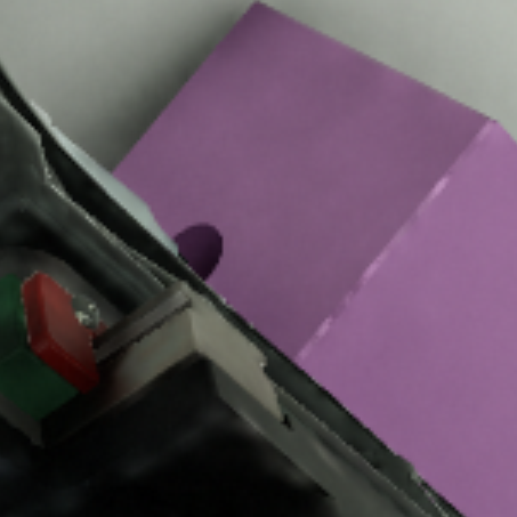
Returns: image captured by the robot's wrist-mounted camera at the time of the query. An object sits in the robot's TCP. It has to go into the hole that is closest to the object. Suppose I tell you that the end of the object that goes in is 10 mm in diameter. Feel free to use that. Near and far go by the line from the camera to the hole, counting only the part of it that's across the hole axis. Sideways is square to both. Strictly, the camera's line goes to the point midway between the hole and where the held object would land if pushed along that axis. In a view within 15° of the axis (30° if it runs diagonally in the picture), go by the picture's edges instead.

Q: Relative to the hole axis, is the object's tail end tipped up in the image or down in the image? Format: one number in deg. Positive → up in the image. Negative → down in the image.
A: -2
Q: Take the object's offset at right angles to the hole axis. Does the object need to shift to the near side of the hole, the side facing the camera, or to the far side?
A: far
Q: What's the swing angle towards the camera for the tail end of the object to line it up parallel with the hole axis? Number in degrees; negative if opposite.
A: -4
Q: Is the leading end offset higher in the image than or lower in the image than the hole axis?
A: Lower
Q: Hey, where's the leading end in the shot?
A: (182, 270)
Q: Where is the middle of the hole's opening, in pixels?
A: (189, 258)
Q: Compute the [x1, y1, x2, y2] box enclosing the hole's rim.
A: [156, 223, 222, 294]
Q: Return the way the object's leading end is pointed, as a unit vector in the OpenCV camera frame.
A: [0.64, 0.52, 0.56]
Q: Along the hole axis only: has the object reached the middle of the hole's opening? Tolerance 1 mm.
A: Yes
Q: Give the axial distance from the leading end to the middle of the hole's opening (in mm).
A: 0.5 mm
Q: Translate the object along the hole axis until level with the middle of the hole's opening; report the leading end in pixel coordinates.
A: (184, 272)
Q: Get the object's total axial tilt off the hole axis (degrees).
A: 5°
